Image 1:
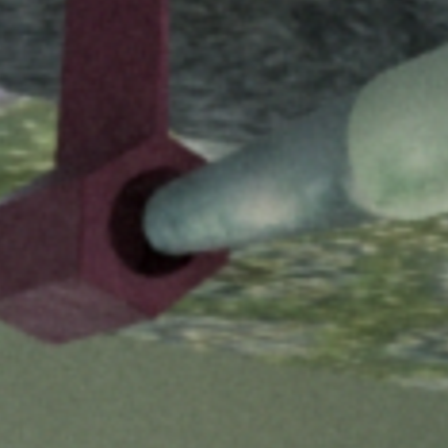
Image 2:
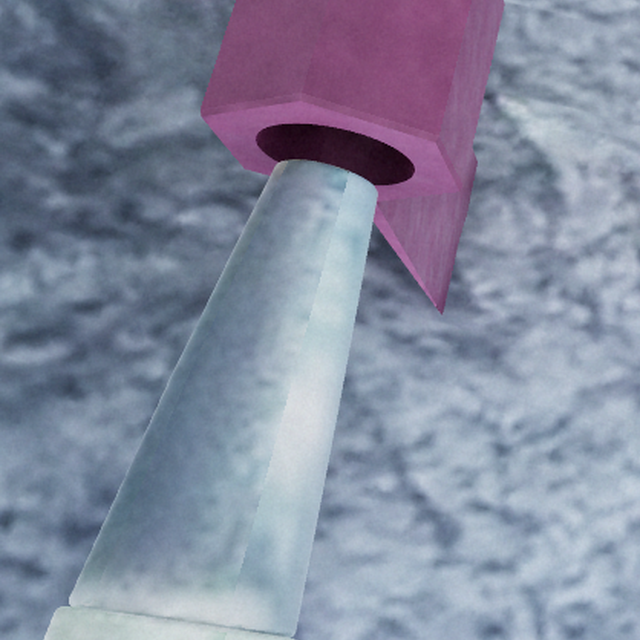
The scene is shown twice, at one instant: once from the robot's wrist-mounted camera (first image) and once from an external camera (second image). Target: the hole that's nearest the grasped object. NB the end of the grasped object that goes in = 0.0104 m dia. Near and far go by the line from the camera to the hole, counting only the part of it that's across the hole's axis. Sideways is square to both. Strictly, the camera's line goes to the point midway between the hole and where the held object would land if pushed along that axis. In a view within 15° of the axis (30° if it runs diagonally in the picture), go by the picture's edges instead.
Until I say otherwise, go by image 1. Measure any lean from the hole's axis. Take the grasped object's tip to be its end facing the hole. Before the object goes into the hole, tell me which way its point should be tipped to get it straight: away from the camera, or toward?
Away
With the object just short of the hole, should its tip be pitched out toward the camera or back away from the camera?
Back away from the camera
